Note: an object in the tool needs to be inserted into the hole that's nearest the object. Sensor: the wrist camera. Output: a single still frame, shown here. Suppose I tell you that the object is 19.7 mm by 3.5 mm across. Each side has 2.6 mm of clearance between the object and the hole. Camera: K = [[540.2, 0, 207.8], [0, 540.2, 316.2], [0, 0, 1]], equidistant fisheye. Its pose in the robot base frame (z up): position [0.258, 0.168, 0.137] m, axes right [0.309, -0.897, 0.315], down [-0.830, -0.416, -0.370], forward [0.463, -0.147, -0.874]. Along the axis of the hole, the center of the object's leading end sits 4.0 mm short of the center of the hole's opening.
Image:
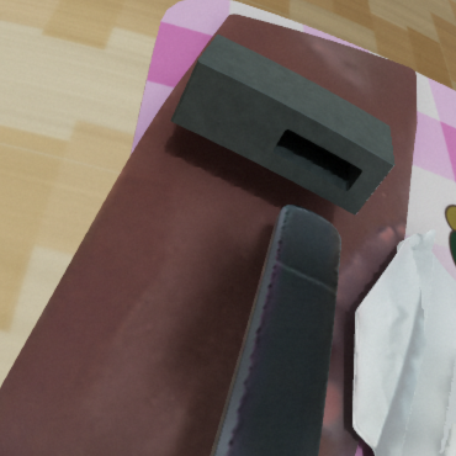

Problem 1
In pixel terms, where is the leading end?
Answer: [311, 216]

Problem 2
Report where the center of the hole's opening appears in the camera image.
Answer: [317, 160]

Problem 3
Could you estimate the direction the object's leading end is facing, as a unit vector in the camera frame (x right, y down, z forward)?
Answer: [0.24, -0.65, 0.72]

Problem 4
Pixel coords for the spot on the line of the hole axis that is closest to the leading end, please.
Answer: [317, 167]

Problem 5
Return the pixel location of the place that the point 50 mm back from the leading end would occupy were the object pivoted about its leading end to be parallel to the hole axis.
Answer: [295, 341]

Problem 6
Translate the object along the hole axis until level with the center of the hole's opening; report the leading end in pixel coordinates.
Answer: [312, 208]

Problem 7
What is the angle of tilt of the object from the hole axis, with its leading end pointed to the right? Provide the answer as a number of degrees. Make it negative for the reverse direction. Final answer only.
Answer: 1

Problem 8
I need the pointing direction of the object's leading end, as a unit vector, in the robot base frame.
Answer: [0.95, -0.05, -0.32]

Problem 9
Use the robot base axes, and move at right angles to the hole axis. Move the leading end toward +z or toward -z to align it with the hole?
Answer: +z

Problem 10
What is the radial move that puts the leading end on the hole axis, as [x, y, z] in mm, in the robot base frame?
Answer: [3.9, 6.9, 14.5]

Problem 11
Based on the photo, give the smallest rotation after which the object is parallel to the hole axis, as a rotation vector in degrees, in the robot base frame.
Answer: [1, -3, 3]

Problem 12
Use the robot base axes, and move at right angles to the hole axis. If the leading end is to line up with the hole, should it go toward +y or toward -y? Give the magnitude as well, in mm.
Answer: +y, 6.9 mm

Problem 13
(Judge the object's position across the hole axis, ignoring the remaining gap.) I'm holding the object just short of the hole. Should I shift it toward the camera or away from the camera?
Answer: I should shift it toward the camera.

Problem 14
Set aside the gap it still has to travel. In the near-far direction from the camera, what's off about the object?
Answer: It's too far from the camera.

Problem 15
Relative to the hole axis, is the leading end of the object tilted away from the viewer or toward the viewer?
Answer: away

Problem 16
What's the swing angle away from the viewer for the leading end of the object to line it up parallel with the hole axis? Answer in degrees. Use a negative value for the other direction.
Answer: -4
